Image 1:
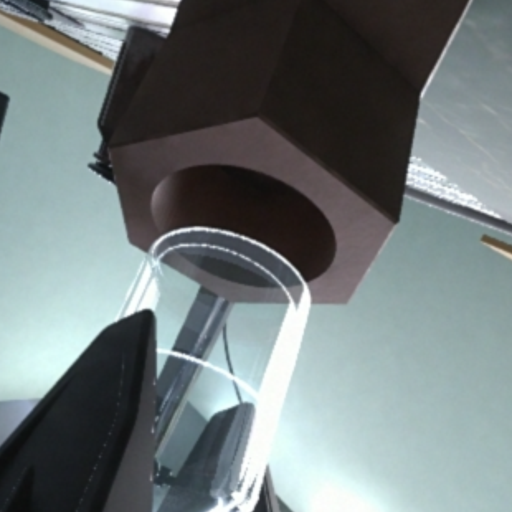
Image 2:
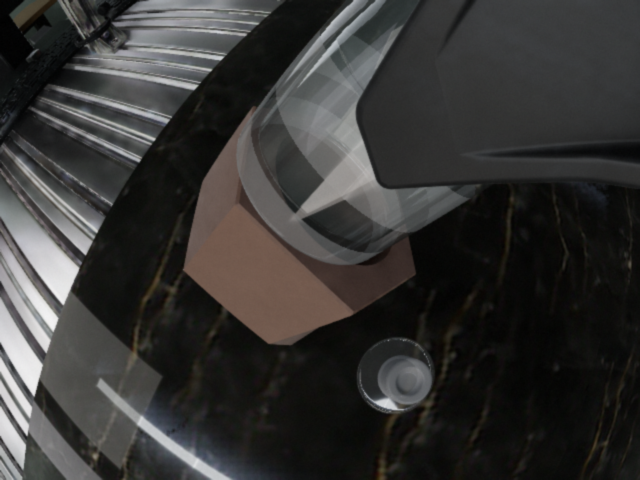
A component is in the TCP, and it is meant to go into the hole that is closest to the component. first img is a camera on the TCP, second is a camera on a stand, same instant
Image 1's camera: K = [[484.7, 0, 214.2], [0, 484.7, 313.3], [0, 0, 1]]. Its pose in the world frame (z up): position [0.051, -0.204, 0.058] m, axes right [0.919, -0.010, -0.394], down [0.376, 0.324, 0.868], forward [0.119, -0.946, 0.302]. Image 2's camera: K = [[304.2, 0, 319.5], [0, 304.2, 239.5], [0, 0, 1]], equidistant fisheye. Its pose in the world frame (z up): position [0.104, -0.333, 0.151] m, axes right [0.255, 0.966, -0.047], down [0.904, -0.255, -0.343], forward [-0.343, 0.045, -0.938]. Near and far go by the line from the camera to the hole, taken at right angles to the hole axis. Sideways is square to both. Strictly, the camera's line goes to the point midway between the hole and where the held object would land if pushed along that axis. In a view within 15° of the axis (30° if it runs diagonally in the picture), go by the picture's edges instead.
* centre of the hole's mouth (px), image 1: (240, 235)
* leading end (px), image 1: (229, 277)
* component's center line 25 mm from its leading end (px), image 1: (198, 362)
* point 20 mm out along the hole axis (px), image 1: (215, 307)
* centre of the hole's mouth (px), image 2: (342, 192)
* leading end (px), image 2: (312, 186)
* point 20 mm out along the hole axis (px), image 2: (394, 153)
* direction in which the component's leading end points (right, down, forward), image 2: [-0.62, 0.44, 0.65]
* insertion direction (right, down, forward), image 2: [-0.62, 0.42, 0.66]
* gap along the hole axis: 3 mm
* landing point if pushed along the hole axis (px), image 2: (305, 193)
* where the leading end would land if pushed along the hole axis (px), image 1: (233, 267)
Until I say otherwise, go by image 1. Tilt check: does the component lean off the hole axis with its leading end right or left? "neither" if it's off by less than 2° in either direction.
neither
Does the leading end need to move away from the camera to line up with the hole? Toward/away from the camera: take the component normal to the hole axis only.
no
